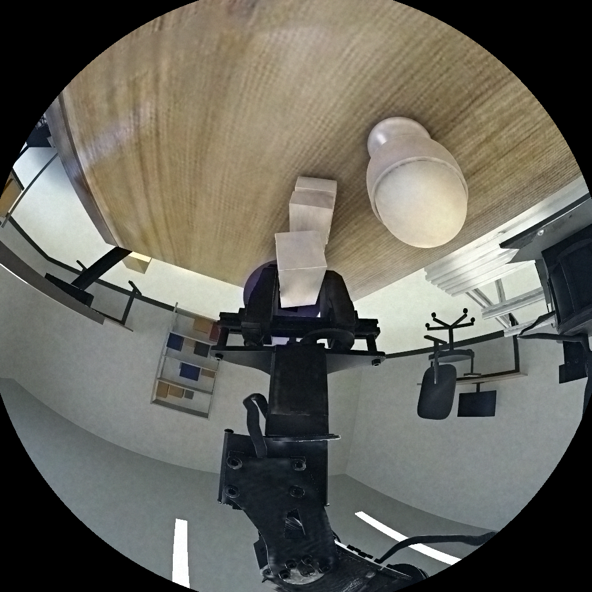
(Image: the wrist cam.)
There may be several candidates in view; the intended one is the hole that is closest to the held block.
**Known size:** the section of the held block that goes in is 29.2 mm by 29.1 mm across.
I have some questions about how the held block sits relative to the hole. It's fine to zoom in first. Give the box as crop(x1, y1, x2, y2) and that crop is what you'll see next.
crop(240, 230, 360, 350)
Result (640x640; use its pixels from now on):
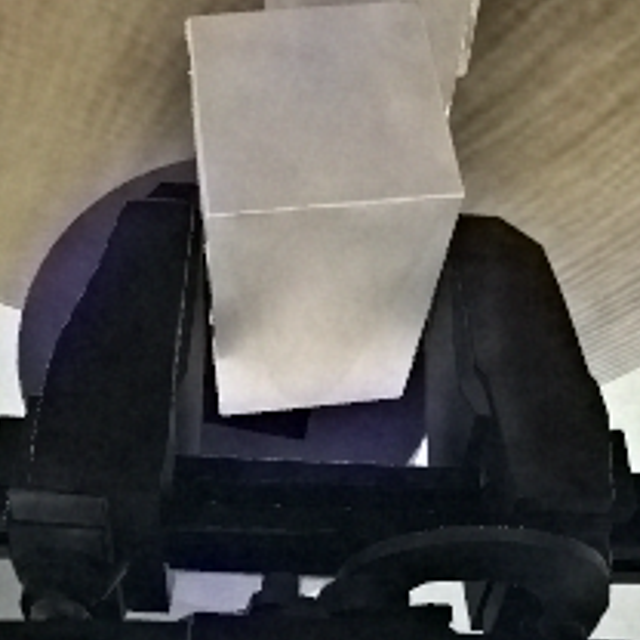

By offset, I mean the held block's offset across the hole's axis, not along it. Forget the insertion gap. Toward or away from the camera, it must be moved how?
Toward the camera

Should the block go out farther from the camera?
No

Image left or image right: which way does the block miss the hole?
Image right

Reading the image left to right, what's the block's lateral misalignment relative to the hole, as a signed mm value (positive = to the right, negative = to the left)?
+11.6 mm

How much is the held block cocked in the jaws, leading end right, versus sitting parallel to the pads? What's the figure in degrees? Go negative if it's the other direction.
0

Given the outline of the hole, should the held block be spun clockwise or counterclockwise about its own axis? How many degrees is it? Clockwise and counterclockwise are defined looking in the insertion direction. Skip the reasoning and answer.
18° clockwise

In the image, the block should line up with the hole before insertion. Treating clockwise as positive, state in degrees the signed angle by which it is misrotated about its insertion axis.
-18°

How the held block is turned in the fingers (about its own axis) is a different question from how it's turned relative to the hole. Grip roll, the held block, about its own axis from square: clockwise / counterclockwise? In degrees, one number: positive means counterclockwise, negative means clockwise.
9

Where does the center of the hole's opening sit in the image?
[230, 337]

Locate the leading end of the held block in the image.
[300, 324]

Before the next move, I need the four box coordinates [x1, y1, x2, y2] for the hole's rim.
[117, 240, 337, 441]

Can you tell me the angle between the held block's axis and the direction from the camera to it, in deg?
25

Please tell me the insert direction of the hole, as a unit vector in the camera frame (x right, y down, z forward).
[-0.03, 0.39, 0.92]

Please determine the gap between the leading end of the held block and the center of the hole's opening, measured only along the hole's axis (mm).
2.9

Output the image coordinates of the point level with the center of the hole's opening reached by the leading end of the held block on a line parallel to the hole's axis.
[300, 331]
